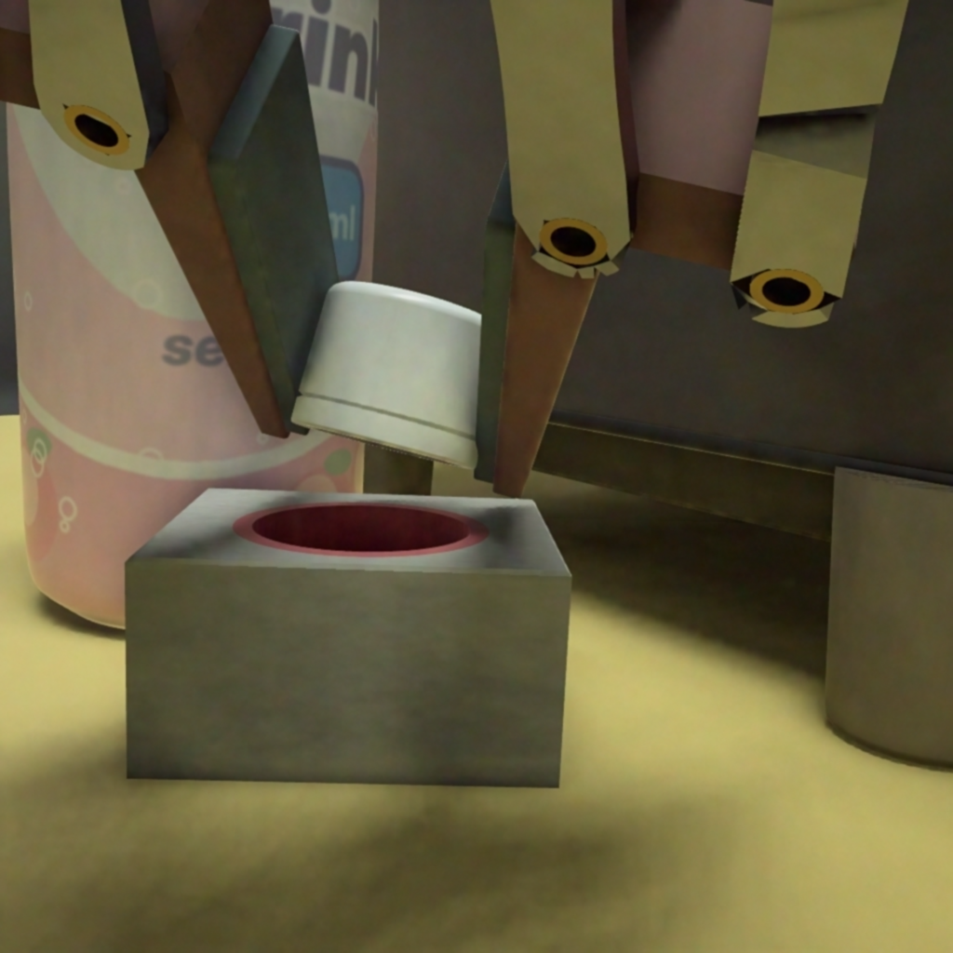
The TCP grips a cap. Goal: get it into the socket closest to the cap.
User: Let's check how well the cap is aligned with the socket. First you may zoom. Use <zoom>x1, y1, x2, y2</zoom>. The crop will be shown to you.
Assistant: <zoom>110, 240, 550, 680</zoom>
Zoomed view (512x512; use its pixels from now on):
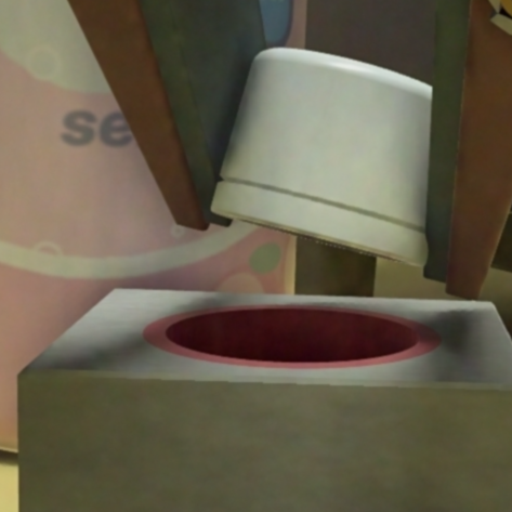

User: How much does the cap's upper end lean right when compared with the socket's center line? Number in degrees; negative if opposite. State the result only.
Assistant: 12.9

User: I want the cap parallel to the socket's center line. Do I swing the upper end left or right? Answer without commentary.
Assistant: left

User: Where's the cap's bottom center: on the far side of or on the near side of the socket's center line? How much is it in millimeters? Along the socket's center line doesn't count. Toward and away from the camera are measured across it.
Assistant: near side, 0.6 mm

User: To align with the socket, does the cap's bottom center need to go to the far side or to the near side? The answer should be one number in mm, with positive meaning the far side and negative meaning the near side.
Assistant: 0.6

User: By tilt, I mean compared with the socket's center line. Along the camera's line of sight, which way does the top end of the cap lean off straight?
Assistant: Away from the camera

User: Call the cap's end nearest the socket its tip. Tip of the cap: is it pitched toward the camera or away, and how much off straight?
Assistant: Toward, 9.1°
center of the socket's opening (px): (293, 333)
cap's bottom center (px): (318, 239)
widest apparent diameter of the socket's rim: 255 px
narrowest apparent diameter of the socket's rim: 54 px
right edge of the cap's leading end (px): (424, 267)
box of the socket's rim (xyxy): [165, 308, 419, 362]
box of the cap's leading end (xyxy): [210, 211, 424, 267]
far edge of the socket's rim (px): (295, 308)
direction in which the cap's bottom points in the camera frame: [-0.25, 0.97, -0.02]
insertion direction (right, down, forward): [-0.04, 0.99, 0.16]
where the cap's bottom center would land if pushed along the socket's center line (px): (315, 334)
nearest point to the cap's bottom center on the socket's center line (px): (296, 238)
